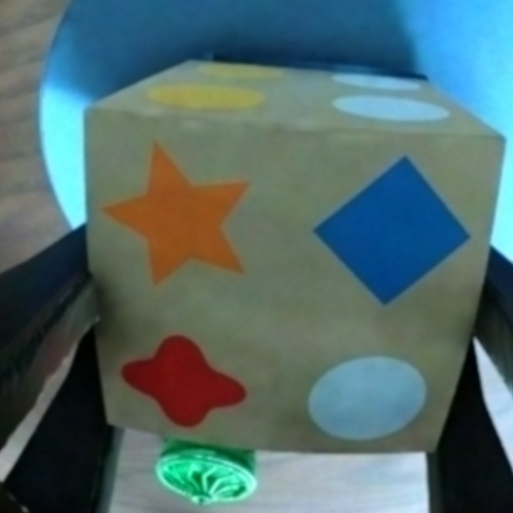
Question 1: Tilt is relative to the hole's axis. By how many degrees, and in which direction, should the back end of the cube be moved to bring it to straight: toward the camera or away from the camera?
12°, away from the camera
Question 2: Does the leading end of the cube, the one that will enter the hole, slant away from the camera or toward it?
away
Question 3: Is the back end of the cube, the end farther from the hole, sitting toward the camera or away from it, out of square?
Toward the camera
